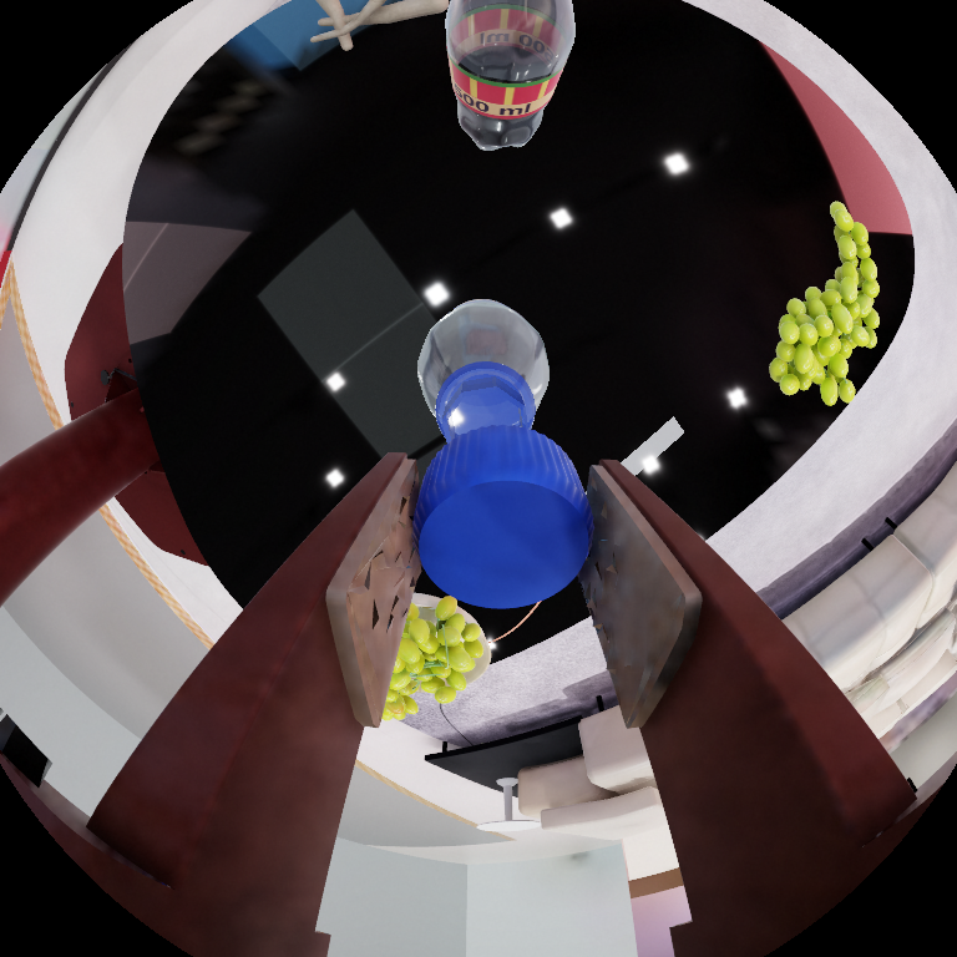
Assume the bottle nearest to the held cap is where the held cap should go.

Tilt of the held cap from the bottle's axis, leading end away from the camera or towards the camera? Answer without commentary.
Towards
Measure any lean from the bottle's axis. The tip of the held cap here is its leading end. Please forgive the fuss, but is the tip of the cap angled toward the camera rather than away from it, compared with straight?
Yes
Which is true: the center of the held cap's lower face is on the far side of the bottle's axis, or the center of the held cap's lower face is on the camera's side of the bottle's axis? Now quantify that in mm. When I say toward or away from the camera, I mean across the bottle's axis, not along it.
Far side, 0.2 mm
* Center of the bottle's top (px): (486, 429)
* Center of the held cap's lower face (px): (500, 497)
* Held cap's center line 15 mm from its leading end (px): (504, 549)
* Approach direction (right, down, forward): [0.00, -0.47, 0.88]
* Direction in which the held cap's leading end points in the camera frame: [0.01, -0.51, 0.86]
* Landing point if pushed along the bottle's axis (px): (494, 429)
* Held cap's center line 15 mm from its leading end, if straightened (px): (505, 546)
